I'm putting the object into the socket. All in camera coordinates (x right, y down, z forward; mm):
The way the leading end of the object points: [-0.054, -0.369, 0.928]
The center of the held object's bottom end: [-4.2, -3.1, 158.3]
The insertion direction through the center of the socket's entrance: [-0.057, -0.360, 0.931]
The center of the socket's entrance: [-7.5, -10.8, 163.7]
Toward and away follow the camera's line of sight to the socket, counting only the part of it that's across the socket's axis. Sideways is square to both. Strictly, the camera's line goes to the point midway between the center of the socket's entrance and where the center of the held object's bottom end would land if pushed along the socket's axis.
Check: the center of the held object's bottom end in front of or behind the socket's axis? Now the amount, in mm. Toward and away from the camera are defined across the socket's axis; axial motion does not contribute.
5.3 mm behind

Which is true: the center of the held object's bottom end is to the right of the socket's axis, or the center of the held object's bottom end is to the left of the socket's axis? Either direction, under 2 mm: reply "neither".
right

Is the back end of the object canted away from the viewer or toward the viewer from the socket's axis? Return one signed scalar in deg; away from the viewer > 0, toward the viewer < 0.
0.5

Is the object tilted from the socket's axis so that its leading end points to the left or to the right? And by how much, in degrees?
0.2° right
